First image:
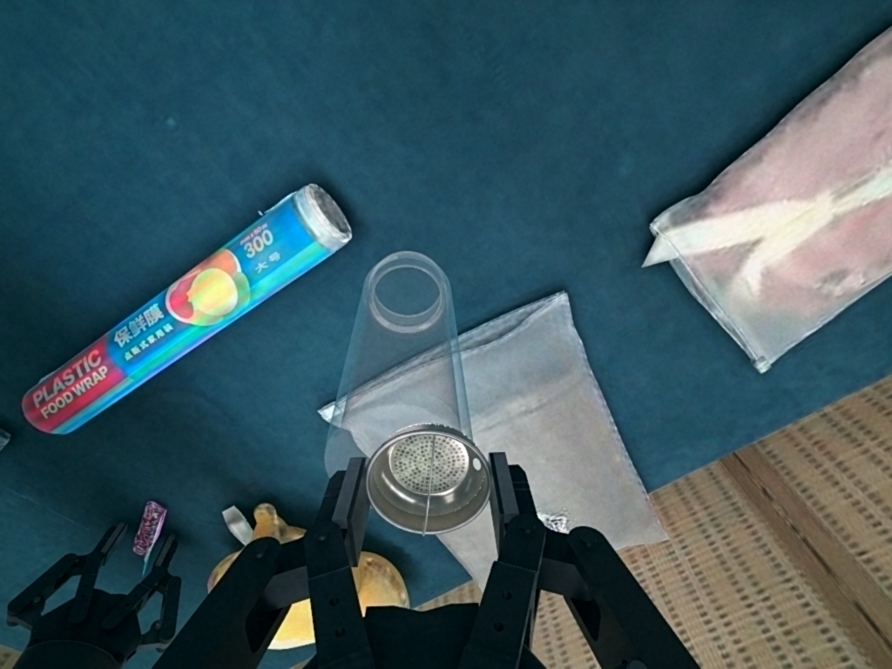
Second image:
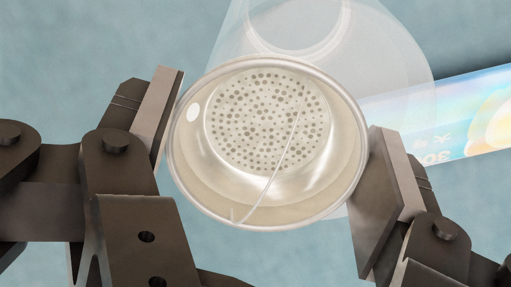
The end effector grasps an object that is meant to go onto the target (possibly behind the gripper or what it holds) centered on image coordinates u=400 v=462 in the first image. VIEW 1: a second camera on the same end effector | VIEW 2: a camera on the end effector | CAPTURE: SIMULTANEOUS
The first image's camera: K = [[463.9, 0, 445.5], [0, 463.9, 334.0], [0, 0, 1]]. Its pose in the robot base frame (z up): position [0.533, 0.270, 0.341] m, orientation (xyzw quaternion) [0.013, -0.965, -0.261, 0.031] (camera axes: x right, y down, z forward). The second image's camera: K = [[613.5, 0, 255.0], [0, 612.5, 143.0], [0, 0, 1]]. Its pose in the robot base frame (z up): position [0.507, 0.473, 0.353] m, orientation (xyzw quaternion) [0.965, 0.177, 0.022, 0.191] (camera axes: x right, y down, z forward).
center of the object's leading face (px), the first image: [429, 461]
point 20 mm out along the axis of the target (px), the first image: [398, 499]
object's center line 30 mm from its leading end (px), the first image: [427, 512]
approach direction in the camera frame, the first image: [-0.05, -0.50, 0.86]
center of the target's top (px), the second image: [317, 116]
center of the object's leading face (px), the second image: [267, 123]
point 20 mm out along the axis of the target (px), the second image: [322, 143]
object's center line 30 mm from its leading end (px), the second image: [265, 187]
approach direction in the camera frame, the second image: [0.02, -0.38, 0.93]
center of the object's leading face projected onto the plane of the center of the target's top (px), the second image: [267, 118]
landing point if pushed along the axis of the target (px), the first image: [429, 453]
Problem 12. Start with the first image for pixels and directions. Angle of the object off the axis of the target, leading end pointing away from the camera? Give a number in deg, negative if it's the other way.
8.7
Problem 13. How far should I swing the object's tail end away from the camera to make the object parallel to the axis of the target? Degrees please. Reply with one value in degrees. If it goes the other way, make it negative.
8.7
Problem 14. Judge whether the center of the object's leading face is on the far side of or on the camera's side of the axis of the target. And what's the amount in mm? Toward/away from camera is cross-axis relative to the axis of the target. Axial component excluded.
camera's side, 5.3 mm
